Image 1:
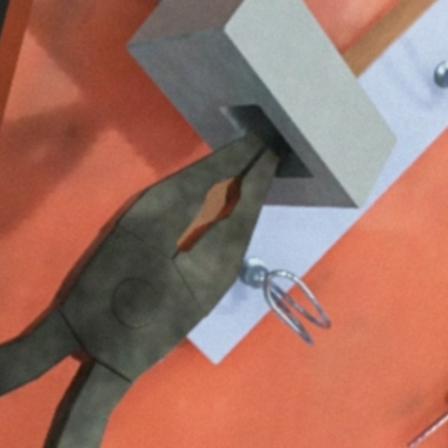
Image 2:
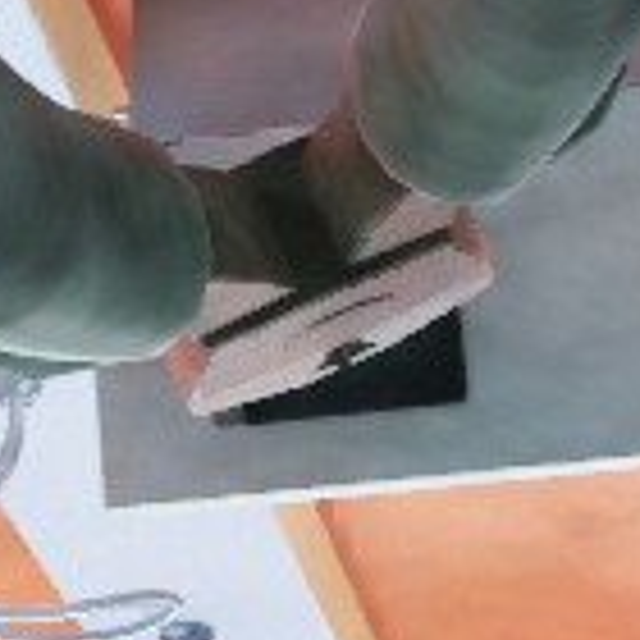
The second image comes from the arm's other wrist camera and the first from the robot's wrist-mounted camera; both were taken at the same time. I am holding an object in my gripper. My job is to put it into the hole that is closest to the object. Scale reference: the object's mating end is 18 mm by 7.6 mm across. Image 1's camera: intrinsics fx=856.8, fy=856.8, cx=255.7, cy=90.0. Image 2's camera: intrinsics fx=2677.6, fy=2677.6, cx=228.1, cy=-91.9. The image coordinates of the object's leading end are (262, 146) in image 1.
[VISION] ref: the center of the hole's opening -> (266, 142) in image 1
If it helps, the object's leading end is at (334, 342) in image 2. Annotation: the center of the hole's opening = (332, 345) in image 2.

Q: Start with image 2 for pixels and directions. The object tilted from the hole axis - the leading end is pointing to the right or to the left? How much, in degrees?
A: left, 7 degrees
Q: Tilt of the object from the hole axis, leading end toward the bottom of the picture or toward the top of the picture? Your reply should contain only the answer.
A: down
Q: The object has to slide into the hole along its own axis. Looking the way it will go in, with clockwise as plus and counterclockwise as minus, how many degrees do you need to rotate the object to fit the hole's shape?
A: +19°
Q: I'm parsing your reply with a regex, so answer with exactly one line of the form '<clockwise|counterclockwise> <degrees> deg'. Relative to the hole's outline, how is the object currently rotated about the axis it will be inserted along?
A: counterclockwise 19 deg
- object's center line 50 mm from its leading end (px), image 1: (101, 329)
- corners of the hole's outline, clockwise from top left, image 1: (218, 107), (257, 103), (315, 178), (275, 178)
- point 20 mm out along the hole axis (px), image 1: (219, 217)
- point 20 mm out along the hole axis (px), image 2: (292, 327)
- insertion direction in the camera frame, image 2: [0.20, 0.23, 0.95]
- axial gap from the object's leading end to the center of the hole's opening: 1.5 mm
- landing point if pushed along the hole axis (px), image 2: (337, 343)
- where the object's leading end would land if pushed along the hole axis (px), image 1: (265, 141)
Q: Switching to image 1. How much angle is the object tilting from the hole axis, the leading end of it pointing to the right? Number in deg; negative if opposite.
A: 8
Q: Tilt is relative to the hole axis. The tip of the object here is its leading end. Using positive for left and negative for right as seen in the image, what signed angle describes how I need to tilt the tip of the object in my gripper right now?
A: 8°
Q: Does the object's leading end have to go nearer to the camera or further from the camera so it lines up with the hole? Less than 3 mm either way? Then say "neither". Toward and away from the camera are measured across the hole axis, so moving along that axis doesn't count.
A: neither
